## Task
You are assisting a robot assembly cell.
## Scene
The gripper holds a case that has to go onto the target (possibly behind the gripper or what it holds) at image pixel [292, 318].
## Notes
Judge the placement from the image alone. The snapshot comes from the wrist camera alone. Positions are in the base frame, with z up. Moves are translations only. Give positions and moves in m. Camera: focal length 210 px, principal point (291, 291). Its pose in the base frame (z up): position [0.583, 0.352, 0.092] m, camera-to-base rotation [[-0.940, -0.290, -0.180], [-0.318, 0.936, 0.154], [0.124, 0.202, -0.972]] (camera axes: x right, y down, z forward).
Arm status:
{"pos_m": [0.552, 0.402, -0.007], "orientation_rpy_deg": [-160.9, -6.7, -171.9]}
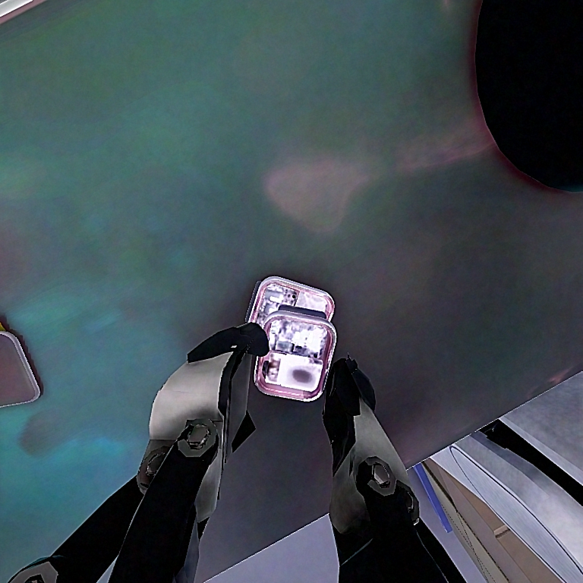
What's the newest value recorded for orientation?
[-160.9, -6.7, -171.9]

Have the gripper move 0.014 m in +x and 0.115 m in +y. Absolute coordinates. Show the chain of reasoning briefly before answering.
Now at [0.552, 0.402, -0.007]
Move by [0.014, 0.115, 0.000]
x: 0.552 + 0.014 = 0.566
y: 0.402 + 0.115 = 0.517
z: -0.007 + 0.000 = -0.007
Answer: [0.566, 0.517, -0.007]

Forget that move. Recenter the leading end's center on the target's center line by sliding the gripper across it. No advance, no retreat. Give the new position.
[0.558, 0.386, -0.007]
